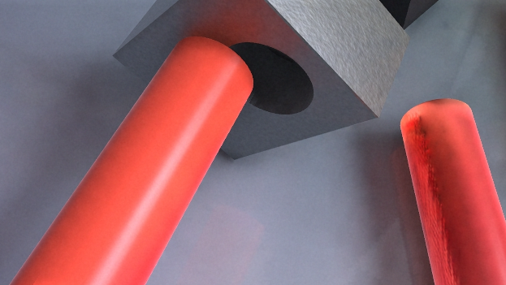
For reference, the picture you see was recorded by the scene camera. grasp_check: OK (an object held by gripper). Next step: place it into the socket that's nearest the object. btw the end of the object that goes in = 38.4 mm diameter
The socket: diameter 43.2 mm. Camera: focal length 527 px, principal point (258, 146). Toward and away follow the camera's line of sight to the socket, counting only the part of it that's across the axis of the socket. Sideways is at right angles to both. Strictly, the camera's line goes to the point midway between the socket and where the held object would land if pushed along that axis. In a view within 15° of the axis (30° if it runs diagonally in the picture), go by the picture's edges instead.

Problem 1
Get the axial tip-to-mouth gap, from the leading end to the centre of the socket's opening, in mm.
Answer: 3.0

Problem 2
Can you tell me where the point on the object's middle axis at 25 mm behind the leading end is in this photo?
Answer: (187, 111)

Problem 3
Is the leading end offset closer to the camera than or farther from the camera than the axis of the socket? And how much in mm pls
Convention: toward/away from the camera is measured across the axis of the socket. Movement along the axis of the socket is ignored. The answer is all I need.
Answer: 8.7 mm farther

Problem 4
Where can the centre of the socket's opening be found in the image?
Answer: (266, 80)

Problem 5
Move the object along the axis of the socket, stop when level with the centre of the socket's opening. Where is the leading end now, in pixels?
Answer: (217, 64)

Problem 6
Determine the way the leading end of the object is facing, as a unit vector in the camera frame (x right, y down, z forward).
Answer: [0.40, -0.77, 0.50]

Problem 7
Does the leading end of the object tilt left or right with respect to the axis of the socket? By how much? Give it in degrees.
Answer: 0°

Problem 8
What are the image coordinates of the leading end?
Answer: (214, 68)

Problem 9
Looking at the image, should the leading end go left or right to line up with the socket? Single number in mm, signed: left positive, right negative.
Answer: -21.6

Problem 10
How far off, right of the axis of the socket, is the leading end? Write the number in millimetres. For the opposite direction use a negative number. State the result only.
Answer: -21.6

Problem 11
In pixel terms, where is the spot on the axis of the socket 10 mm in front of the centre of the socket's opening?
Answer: (256, 97)

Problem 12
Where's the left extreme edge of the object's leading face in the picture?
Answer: (175, 45)
